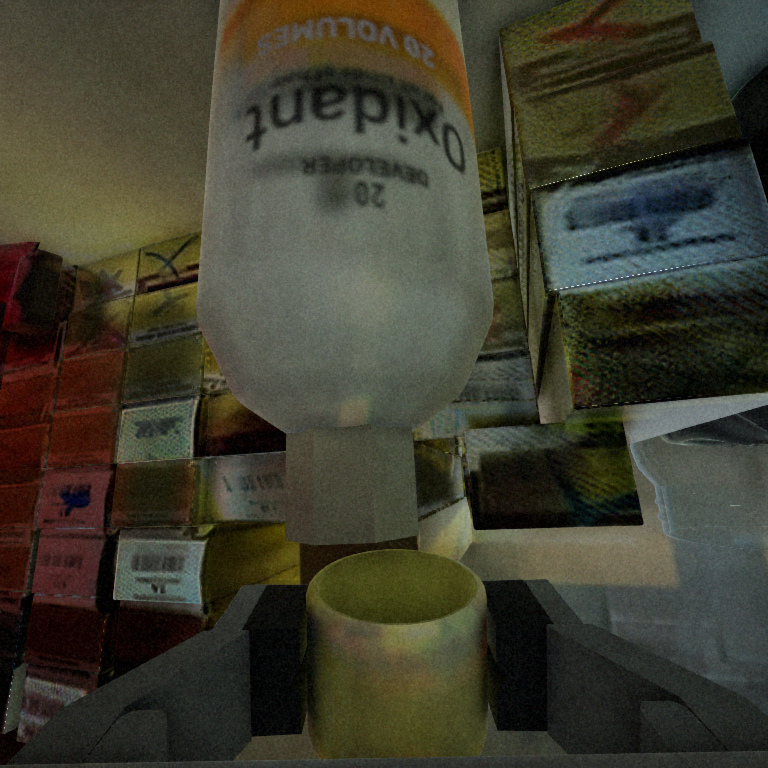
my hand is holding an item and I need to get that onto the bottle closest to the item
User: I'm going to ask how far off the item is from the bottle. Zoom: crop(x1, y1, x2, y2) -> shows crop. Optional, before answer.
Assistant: crop(170, 348, 590, 768)
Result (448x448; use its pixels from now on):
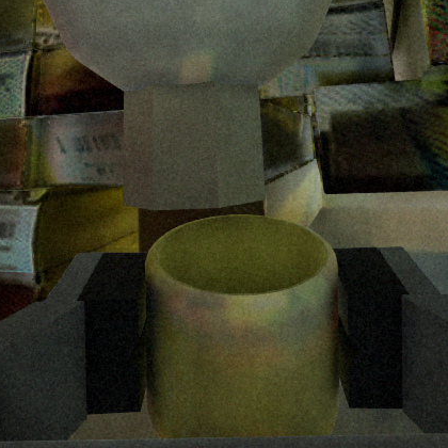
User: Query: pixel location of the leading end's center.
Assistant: (240, 247)
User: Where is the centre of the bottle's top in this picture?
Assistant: (197, 198)
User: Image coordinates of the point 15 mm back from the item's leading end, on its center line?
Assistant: (241, 332)
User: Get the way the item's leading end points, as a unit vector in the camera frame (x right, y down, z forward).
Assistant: [-0.01, -1.00, 0.04]
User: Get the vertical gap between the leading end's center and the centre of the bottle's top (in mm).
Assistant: 8.1
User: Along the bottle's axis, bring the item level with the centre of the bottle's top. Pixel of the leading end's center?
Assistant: (238, 199)
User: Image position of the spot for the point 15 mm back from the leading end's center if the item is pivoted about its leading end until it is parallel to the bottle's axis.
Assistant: (245, 342)
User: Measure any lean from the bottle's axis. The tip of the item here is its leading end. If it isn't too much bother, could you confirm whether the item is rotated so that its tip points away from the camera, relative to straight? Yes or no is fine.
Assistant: No
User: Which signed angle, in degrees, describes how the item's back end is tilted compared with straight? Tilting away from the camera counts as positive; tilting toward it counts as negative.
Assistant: +11°
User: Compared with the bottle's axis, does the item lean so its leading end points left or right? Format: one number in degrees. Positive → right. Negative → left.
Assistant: 1
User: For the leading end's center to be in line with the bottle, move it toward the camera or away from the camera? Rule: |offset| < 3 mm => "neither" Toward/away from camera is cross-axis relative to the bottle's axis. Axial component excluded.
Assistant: away
